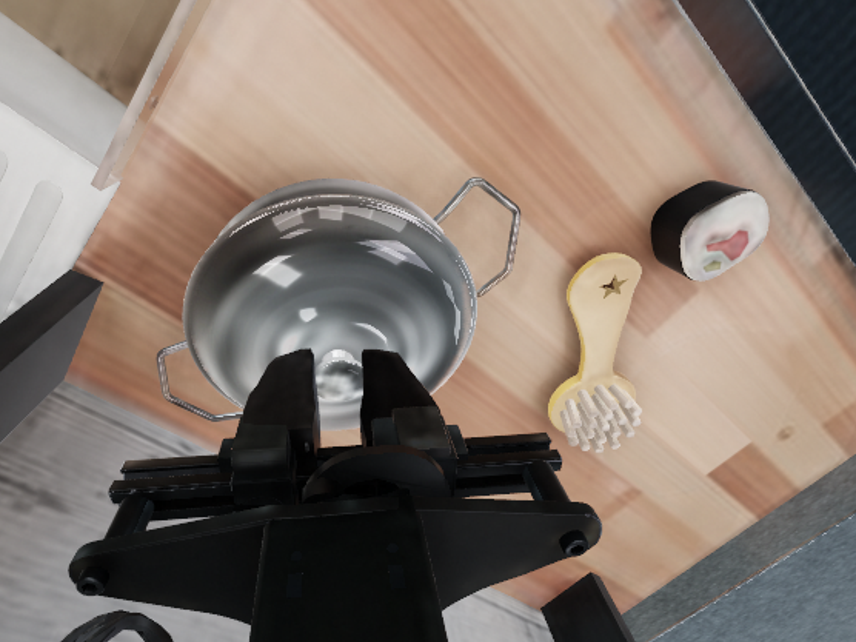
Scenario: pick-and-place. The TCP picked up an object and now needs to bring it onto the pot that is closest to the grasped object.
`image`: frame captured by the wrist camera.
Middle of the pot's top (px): [336, 322]
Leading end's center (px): [335, 333]
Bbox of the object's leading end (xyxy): [182, 193, 476, 427]
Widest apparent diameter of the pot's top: 272 px
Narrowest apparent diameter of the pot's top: 249 px
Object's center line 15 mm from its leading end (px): [339, 365]
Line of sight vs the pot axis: 25.1 degrees
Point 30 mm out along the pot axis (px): [340, 364]
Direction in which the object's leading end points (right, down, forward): [-0.13, -0.69, 0.71]
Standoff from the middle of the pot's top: 17 mm
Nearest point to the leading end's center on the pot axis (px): [338, 343]
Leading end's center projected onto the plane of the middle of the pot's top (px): [334, 312]

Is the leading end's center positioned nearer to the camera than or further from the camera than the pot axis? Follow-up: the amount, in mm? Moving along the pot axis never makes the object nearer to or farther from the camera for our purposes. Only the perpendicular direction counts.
4 mm nearer

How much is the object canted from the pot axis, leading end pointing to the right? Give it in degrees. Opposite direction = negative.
-0.7

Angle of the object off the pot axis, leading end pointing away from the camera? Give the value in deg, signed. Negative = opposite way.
-12.6

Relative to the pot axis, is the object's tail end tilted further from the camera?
Yes
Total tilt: 12.6 degrees
